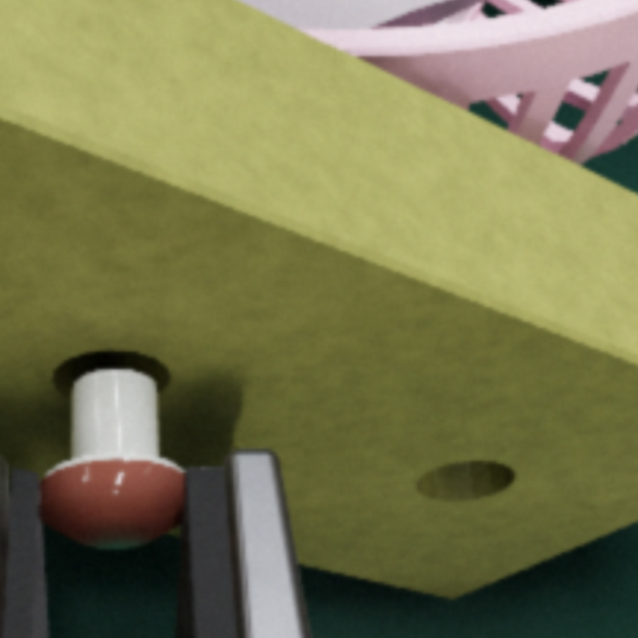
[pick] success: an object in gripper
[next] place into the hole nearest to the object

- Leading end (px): [114, 388]
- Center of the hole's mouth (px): [111, 378]
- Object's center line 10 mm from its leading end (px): [115, 505]
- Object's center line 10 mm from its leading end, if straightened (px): [115, 505]
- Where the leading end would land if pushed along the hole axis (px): [114, 351]

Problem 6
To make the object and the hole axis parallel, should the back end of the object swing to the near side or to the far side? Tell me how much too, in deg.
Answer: Far side, 0.3°

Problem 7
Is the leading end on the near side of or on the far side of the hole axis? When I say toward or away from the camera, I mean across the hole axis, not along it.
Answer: Near side

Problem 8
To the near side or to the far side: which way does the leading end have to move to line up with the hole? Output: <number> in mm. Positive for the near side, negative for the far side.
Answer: -4.8
